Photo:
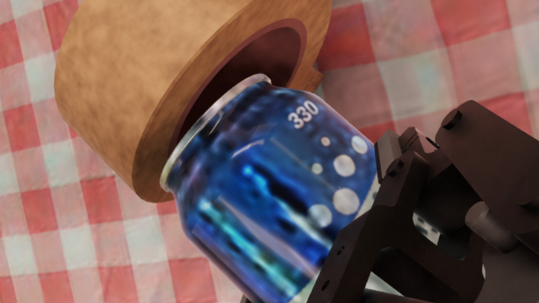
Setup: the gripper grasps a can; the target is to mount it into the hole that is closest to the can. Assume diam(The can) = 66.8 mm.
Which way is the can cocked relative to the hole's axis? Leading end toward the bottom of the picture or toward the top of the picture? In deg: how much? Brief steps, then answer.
Leading end at (214, 131)
50 mm back along its center line: (320, 228)
If it were straight, that would be at (320, 227)
The difference has a component of 1.6 px toward the bottom of the picture
At about 2.98 px/mm, that's 1.6 / 2.98 = 0.5 mm
Its tail end leans asin(0.5 / 50) = 1° that way, so its leading end points toward the top of the picture
Answer: Up, 1°

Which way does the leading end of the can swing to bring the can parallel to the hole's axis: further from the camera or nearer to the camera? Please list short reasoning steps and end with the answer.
If it were straight, the can would be seen about 69° from end-on
It's seen about 76° from end-on
Its tail end leans 76 - 69 = 7° further from the camera, so its leading end points nearer to the camera
Answer: Further

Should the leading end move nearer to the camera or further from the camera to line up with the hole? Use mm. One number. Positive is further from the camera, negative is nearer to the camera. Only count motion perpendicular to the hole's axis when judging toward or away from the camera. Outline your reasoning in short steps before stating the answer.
Leading end at (214, 131), hole at (241, 101)
Gap along the axis ≈ 6.6 mm
Pushed straight in, it lands at (201, 120)
Its miss has a component of 17.4 px nearer to the camera
Scale that way ≈ 0.98 px/mm
Offset = 17.4 / 0.98 = 17.8 mm
Answer: +17.8
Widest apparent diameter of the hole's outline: 177 px
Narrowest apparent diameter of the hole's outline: 64 px
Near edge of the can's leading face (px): (196, 120)
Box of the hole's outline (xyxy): [175, 27, 300, 168]
